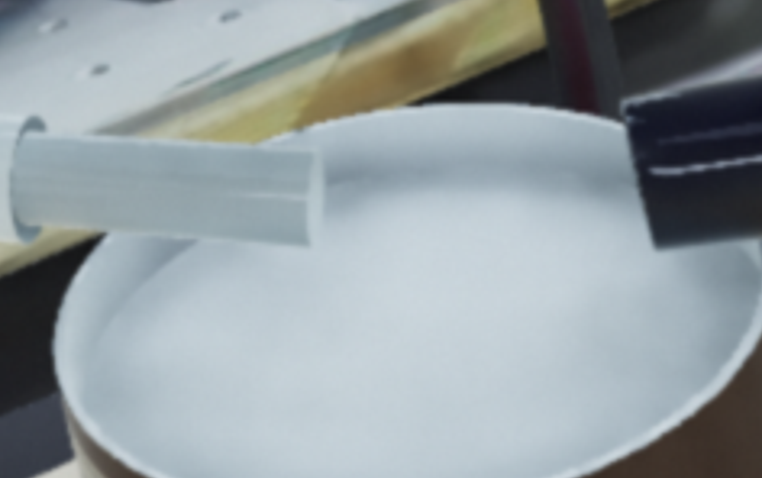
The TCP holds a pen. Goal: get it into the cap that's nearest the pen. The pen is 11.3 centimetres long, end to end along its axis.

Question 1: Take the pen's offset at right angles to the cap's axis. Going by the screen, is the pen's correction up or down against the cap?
The correction is down on the screen.
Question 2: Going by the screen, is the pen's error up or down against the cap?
The error is up on the screen.
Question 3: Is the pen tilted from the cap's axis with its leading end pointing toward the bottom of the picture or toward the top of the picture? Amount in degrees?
13.5° down
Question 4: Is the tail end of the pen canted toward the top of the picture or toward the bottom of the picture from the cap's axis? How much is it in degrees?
13.5° up
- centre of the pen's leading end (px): (316, 198)
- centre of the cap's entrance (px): (635, 175)
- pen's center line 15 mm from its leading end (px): (149, 186)
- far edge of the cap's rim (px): (635, 175)
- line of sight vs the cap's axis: 89.5°
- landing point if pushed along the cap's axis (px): (630, 149)
